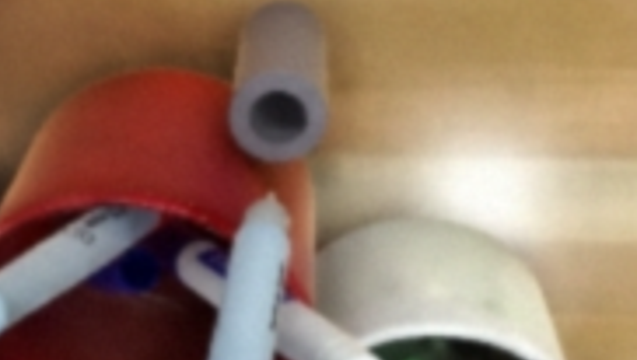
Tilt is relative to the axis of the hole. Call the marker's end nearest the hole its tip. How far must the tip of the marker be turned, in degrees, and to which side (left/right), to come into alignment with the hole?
4 degrees, left
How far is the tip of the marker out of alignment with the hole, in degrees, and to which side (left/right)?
4 degrees, right
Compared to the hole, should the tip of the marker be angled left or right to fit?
Left.
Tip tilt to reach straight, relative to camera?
9° away from the camera.
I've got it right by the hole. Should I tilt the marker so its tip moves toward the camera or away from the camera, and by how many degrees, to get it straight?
Tip away from the camera, 9°
